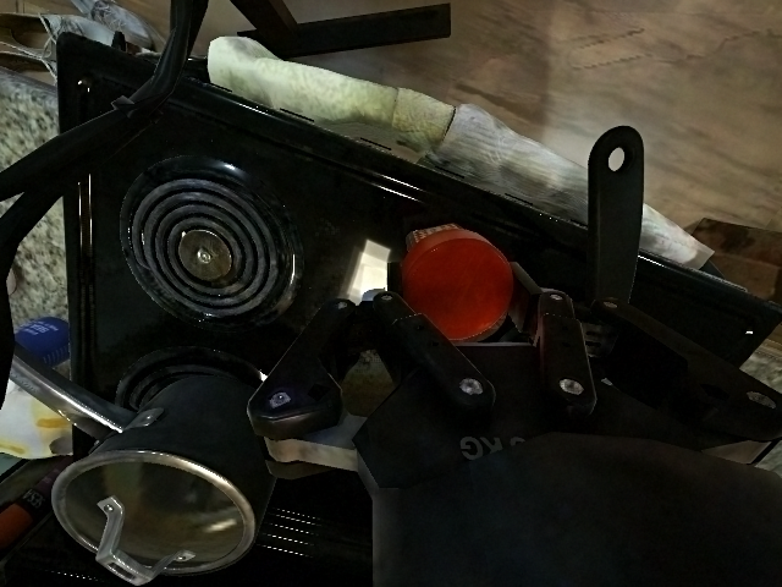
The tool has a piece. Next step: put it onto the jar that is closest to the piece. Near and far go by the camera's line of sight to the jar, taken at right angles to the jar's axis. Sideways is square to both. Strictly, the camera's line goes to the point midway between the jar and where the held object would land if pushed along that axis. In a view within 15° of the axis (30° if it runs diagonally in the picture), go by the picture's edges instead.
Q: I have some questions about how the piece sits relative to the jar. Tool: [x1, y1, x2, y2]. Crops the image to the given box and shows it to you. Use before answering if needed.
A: [330, 70, 610, 350]
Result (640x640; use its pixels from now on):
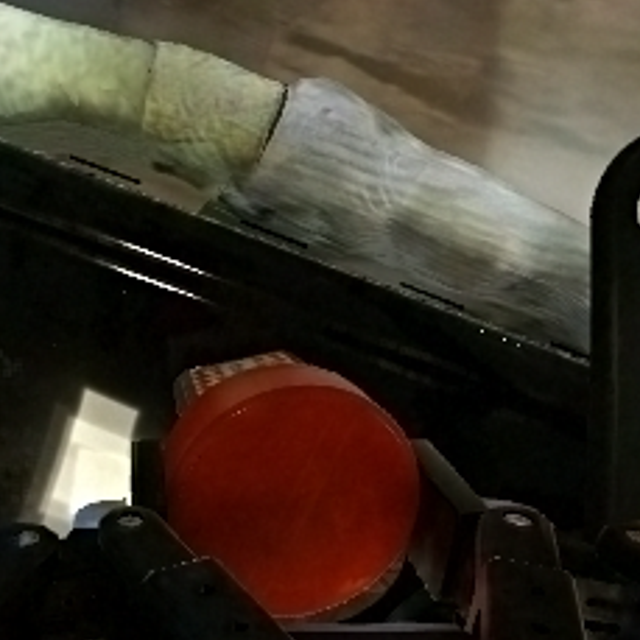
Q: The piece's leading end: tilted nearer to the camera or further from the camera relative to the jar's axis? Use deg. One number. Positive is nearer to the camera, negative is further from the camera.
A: +5
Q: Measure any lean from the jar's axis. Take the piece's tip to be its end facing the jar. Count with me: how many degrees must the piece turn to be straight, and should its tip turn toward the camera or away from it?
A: 5 degrees, away from the camera.
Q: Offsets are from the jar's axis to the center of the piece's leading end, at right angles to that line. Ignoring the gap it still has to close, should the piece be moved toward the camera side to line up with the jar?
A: No
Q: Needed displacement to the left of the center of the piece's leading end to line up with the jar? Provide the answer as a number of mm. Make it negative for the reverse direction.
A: 0
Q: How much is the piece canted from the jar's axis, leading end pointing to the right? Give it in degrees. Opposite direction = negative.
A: 0
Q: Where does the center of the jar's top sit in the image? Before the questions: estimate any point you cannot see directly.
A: (314, 544)
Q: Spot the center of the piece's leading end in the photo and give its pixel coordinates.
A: (273, 476)
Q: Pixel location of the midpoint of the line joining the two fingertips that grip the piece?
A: (272, 471)
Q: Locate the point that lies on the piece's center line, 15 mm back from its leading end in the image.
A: (288, 501)
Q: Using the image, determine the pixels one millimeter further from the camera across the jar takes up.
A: 3.4
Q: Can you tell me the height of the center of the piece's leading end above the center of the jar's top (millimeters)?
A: 8
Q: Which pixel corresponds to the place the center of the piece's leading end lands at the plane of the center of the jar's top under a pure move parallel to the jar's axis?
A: (268, 466)
